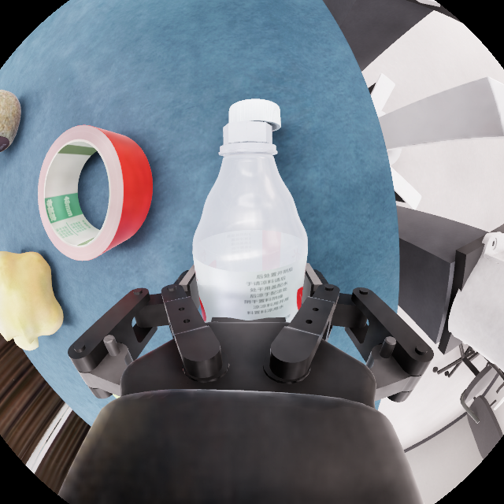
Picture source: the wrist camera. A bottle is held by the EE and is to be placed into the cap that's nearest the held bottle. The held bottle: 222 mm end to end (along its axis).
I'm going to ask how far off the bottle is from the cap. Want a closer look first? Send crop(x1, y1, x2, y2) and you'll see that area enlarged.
crop(160, 90, 350, 280)
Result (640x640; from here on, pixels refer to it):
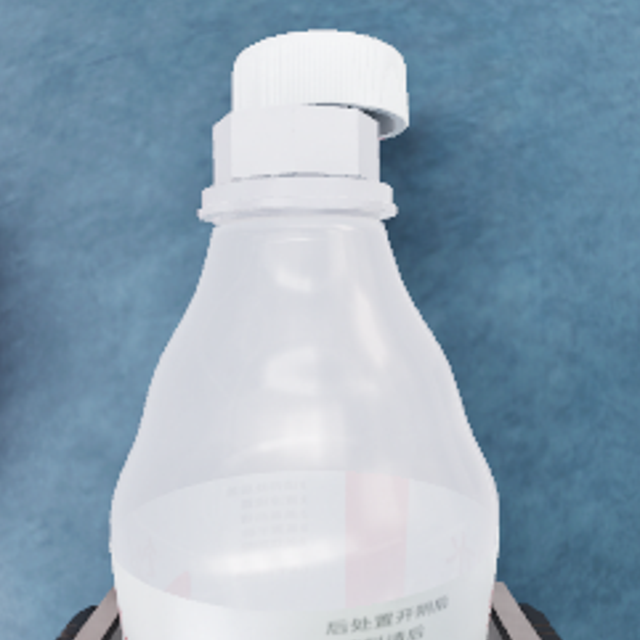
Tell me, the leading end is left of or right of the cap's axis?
left
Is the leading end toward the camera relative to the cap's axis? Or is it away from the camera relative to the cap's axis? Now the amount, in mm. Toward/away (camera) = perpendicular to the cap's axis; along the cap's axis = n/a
toward, 15.0 mm
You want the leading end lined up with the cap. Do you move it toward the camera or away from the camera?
away
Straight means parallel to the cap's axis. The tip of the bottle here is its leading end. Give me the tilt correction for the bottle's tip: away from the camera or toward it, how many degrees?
Away from the camera, 3°
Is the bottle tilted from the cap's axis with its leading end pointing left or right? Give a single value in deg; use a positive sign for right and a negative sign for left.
0
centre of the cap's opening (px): (320, 126)
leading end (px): (295, 121)
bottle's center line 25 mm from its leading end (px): (298, 268)
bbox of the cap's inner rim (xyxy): [243, 105, 396, 143]
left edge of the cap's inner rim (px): (243, 128)
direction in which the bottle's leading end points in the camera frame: [-0.02, -0.93, -0.37]
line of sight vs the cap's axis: 75°
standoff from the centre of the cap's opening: 3.1 mm
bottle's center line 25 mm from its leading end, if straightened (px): (297, 268)
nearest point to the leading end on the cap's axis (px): (320, 142)
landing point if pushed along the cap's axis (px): (295, 104)
